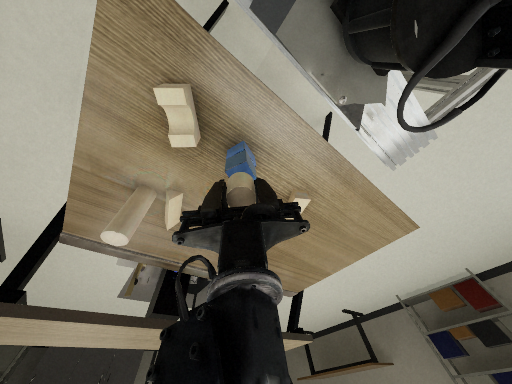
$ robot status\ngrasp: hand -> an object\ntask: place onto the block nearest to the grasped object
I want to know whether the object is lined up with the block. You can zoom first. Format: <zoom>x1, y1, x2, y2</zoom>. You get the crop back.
<zoom>190, 140, 290, 240</zoom>
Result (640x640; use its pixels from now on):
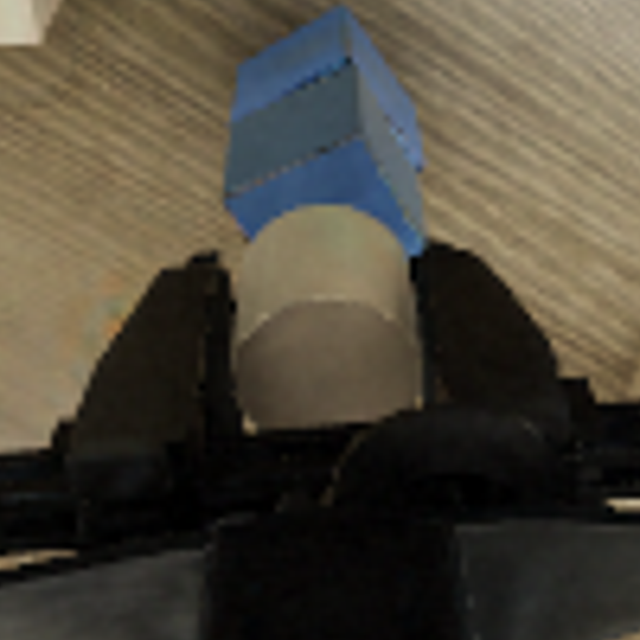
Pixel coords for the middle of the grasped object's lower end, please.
(326, 279)
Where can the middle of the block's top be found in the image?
(326, 228)
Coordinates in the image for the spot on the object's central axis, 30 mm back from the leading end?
(328, 380)
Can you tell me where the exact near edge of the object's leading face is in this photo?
(324, 203)
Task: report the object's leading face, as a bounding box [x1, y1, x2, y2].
[240, 203, 410, 349]
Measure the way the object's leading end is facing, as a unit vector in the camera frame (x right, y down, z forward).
[-0.09, -0.55, 0.83]
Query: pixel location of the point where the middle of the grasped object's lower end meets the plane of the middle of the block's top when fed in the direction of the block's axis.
(324, 230)
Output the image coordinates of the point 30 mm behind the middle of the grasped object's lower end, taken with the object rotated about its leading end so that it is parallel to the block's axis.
(328, 394)
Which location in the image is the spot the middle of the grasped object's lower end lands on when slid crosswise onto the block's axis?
(327, 277)
